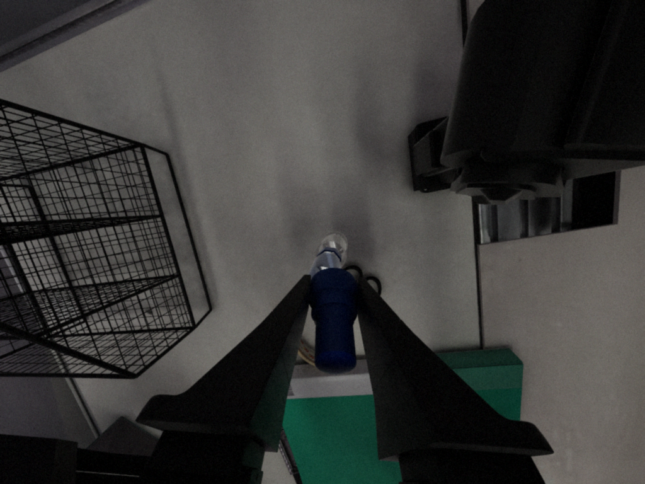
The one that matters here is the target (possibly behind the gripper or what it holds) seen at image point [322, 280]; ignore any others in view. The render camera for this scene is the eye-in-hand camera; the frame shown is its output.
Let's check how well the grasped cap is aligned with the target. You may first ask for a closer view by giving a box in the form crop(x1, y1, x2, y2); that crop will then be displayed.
crop(290, 230, 450, 390)
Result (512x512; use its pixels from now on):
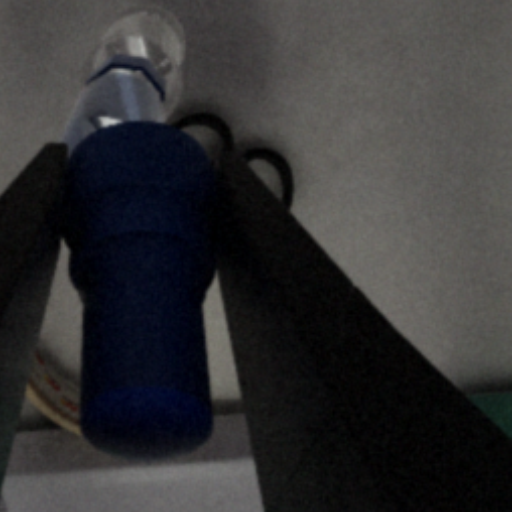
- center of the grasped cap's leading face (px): (138,174)
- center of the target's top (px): (104,161)
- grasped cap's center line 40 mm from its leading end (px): (145,393)
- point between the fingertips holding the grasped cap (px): (151,159)
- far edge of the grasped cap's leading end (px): (121,220)
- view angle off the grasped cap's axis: 47 deg
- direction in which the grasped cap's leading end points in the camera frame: [0.03, -0.56, 0.83]
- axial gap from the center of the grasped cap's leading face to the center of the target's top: 7.4 mm
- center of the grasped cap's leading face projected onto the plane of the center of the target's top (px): (141,159)
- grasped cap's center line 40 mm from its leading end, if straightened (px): (114,306)
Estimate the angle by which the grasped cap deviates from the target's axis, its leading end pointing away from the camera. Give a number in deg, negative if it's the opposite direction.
-21
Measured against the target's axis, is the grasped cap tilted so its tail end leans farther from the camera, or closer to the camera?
farther
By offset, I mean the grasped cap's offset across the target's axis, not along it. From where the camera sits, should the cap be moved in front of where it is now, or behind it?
behind
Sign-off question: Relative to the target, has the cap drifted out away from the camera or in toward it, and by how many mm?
In toward the camera, 2.5 mm
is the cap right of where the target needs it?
yes
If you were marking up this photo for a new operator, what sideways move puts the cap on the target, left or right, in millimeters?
Left, 7.2 mm
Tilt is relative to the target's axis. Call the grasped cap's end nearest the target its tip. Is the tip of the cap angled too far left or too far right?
Too far left
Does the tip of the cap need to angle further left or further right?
Further right
